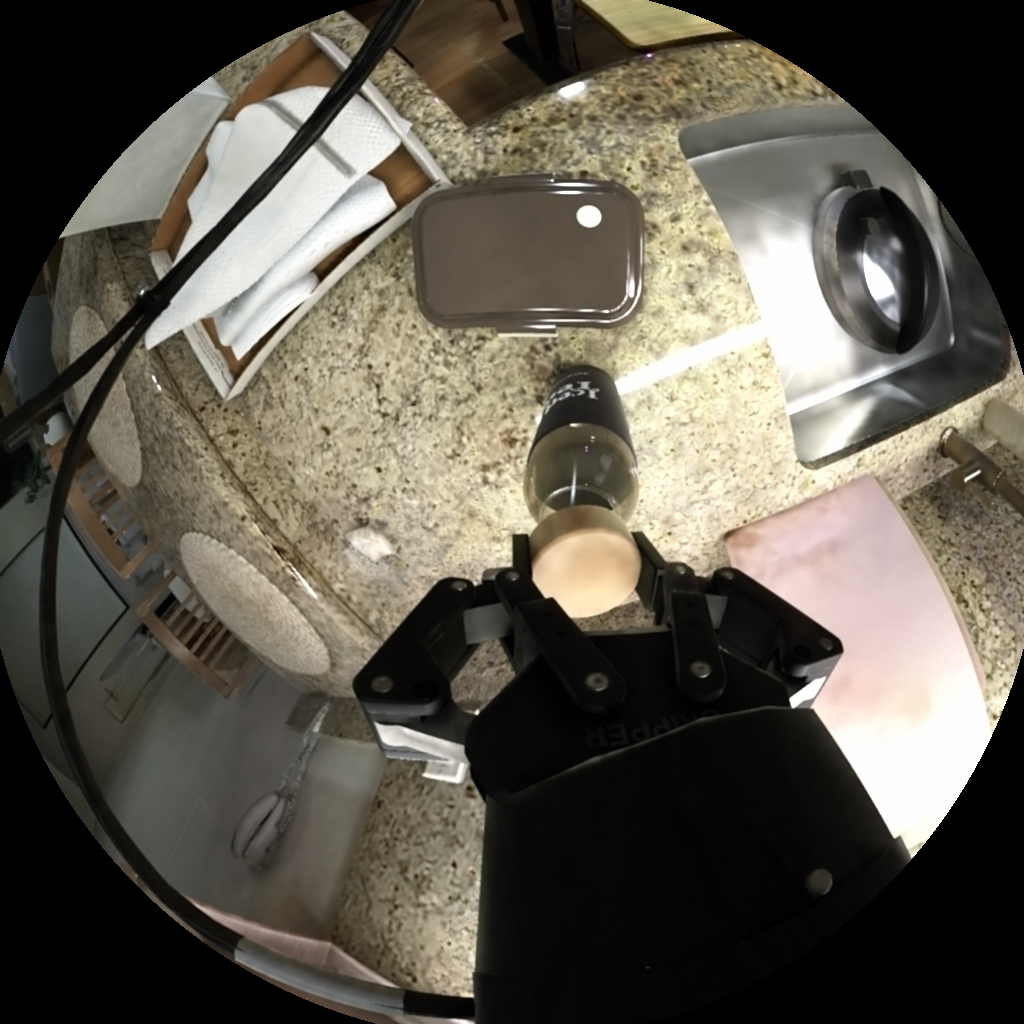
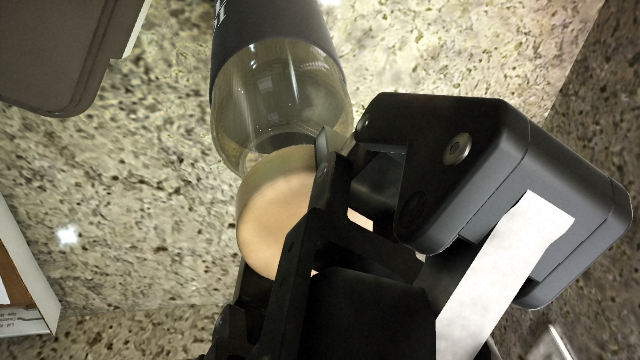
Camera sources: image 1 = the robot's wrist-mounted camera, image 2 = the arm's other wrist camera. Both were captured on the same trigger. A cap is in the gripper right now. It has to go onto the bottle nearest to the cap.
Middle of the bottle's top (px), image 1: (579, 520)
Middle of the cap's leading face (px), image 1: (578, 549)
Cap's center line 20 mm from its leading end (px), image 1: (585, 577)
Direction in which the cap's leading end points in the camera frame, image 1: [-0.01, -0.51, 0.86]
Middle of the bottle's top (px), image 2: (288, 168)
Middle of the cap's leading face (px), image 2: (300, 201)
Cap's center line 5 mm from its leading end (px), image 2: (302, 208)
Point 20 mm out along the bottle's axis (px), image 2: (293, 201)
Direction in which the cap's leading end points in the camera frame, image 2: [-0.19, -0.50, 0.84]
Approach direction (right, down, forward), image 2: [-0.15, -0.67, 0.73]
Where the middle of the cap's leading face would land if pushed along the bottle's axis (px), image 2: (294, 168)
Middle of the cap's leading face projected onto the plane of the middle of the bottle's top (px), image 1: (580, 525)
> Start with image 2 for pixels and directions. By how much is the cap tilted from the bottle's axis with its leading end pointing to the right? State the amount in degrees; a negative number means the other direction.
-3.5
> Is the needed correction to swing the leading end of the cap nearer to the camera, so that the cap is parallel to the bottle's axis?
Yes
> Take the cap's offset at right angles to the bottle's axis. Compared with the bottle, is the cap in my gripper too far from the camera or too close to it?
It's too far from the camera.
